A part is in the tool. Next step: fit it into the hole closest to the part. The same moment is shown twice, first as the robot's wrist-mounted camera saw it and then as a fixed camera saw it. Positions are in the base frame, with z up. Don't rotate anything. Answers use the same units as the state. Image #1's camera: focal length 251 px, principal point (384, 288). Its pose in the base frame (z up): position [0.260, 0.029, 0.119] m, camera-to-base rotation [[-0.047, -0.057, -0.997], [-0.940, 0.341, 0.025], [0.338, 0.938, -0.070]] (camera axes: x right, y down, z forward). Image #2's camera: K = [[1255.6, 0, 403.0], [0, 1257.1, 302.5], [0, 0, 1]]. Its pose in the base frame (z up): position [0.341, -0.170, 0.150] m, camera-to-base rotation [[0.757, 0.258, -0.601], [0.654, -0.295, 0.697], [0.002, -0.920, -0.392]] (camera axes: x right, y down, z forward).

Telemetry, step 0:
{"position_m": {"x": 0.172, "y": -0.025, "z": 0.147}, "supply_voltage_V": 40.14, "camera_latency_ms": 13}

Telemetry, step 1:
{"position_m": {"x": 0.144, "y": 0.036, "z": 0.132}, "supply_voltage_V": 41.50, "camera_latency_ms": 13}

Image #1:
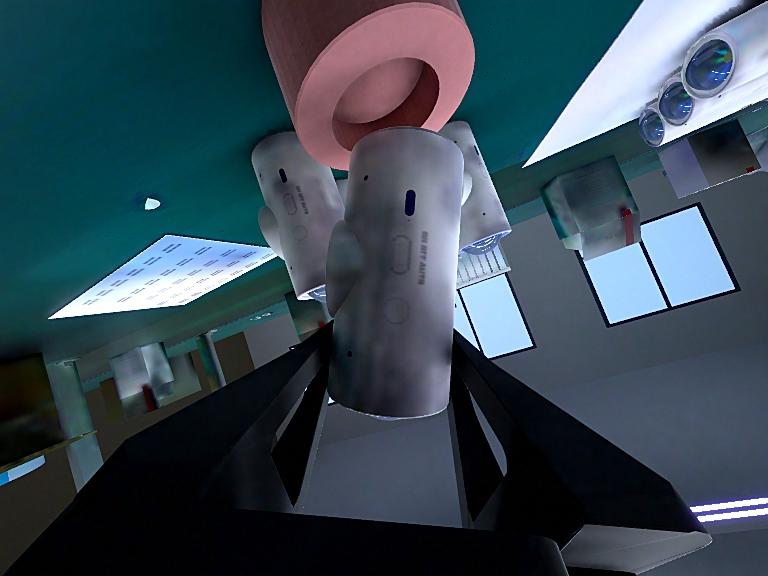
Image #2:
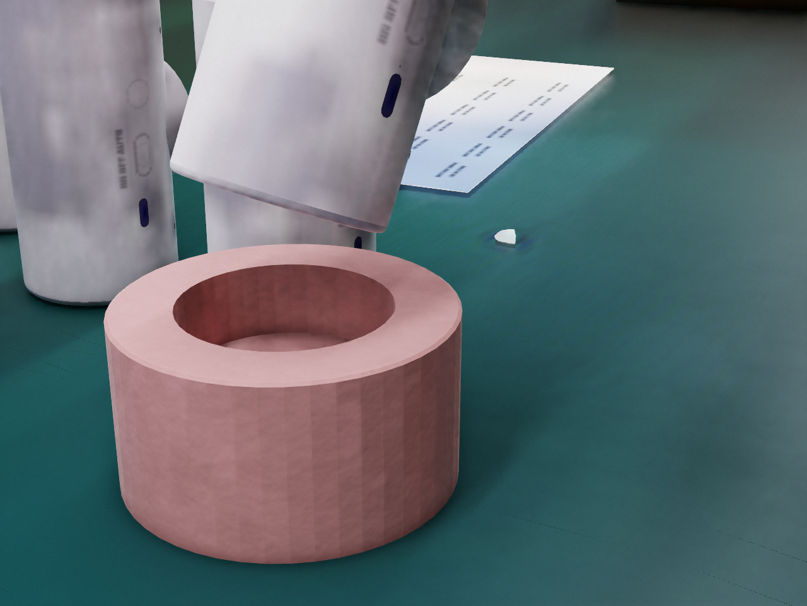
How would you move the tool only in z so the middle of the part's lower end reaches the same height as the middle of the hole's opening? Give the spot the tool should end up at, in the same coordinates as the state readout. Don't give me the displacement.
{"x": 0.144, "y": 0.036, "z": 0.108}
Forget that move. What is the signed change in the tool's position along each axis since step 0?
{"x": -0.028, "y": 0.061, "z": -0.015}
